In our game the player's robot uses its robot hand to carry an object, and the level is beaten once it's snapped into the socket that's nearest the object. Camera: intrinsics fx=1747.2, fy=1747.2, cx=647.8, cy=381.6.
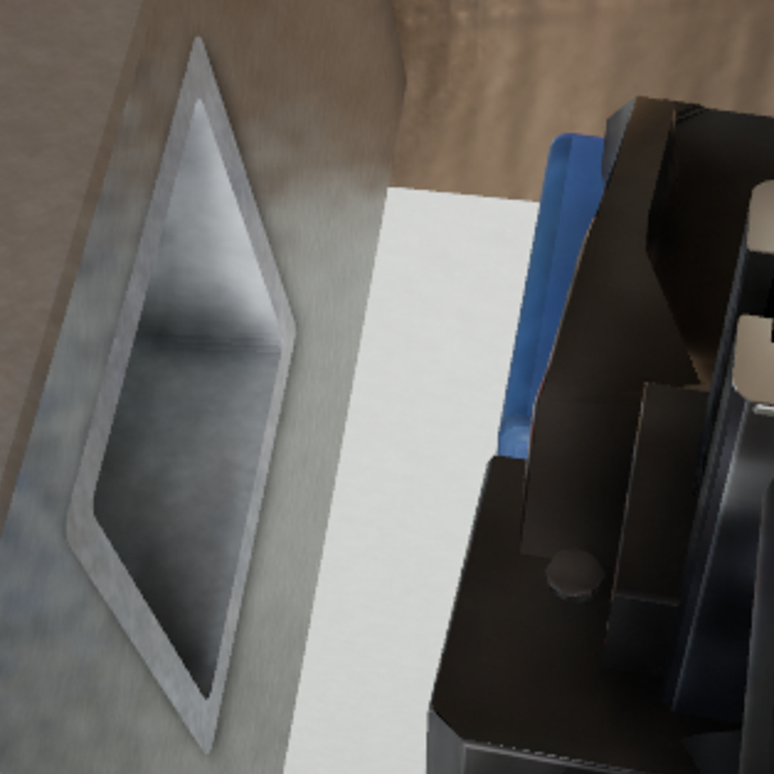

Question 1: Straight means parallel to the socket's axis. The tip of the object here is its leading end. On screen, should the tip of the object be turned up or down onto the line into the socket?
down
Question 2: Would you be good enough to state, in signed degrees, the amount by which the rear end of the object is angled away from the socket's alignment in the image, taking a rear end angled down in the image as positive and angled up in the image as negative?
+5°
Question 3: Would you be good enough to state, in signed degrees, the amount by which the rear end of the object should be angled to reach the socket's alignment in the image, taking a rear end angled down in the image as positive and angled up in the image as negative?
-5°
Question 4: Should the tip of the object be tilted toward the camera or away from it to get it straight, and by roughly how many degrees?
Away from the camera, 5°
